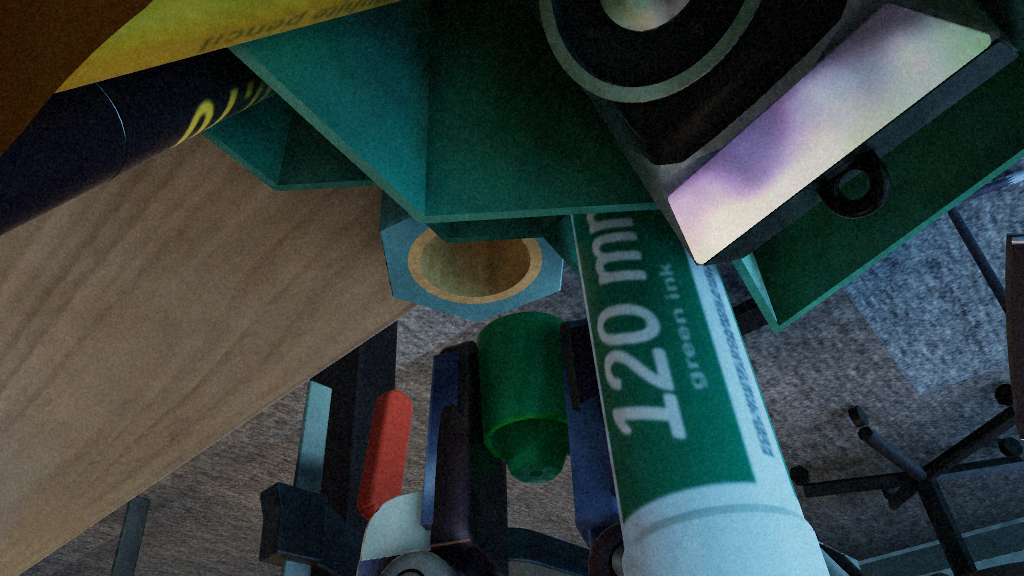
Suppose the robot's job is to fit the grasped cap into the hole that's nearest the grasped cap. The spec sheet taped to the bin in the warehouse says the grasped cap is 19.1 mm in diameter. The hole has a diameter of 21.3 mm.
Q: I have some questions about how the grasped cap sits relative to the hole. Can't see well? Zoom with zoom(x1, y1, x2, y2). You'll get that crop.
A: zoom(350, 80, 770, 500)
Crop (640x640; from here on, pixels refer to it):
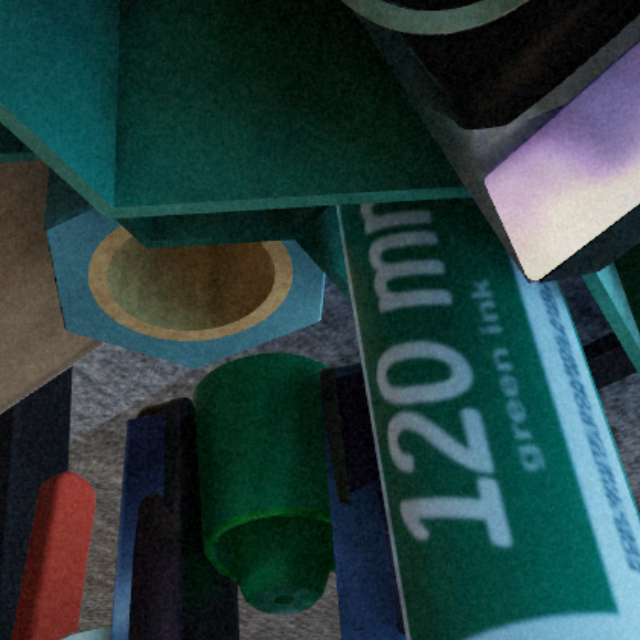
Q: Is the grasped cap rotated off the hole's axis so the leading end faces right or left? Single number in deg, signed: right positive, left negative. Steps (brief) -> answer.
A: Leading end at (268, 398)
20 mm back along its center line: (279, 543)
If it were straight, that would be at (280, 545)
The difference has a component of 0.6 px left
At about 8.86 px/mm, that's 0.6 / 8.86 = 0.1 mm
Its back end leans asin(0.1 / 20) = 0° that way
Final answer: 0
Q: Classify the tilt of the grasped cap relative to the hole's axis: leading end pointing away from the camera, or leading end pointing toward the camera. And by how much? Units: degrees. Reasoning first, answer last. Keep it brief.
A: If it were straight, the grasped cap would be seen about 56° from end-on
It's seen about 55° from end-on
Its back end leans 56 - 55 = 1° toward the camera, so its leading end points away from the camera
Final answer: Away, 1°
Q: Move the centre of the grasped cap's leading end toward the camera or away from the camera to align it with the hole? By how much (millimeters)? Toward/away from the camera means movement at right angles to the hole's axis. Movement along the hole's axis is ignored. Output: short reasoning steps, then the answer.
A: Leading end at (268, 398), hole at (191, 278)
Gap along the axis ≈ 13.6 mm
Pushed straight in, it lands at (262, 314)
Its miss has a component of 39.1 px away from the camera
Scale that way ≈ 4.94 px/mm
Offset = 39.1 / 4.94 = 7.9 mm
Final answer: Toward, 7.9 mm
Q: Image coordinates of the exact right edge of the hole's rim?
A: (275, 274)
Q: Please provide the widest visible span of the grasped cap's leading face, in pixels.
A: 154 px
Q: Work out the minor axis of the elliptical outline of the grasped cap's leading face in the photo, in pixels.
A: 89 px
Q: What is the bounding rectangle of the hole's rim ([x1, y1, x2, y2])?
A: [106, 220, 275, 330]
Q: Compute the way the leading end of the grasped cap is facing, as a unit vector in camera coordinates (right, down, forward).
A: [-0.05, -0.77, 0.64]
